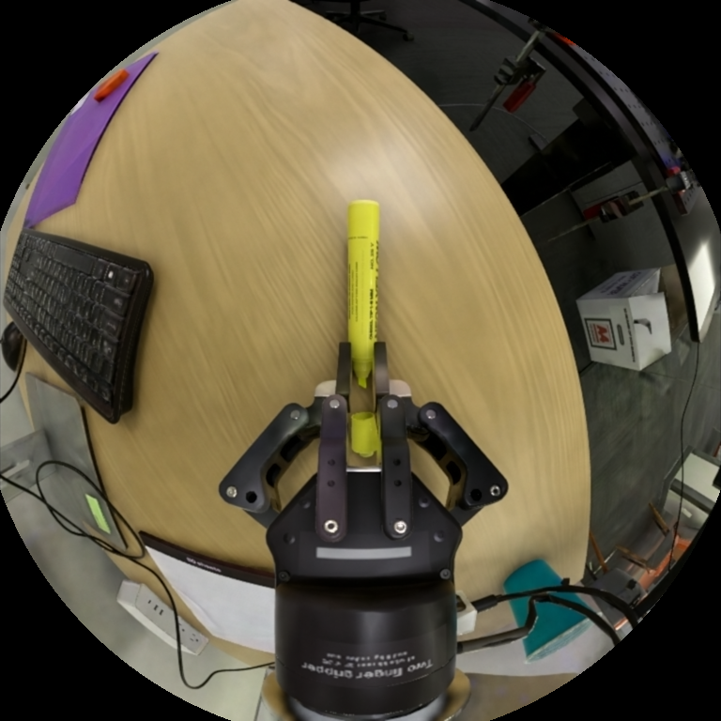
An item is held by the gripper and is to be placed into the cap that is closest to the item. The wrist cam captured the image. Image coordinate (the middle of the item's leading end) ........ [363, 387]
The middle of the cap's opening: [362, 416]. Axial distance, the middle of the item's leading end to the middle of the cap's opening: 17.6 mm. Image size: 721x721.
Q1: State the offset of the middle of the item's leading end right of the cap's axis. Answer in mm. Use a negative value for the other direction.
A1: 2.2
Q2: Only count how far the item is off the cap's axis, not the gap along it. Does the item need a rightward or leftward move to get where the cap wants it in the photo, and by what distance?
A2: Leftward, 2.2 mm
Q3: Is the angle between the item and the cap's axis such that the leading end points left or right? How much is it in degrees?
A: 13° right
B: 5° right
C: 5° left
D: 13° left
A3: C
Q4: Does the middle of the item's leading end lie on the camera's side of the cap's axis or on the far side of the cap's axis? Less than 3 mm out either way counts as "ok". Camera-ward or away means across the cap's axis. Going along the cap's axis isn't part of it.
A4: far side
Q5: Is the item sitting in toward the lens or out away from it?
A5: out
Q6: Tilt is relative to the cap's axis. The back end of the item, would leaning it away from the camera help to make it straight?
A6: Yes
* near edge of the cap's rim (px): [363, 419]
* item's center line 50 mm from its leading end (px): [364, 309]
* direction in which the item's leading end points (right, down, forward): [-0.01, 0.94, 0.34]
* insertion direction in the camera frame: [0.09, 0.99, 0.14]
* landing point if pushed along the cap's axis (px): [366, 413]
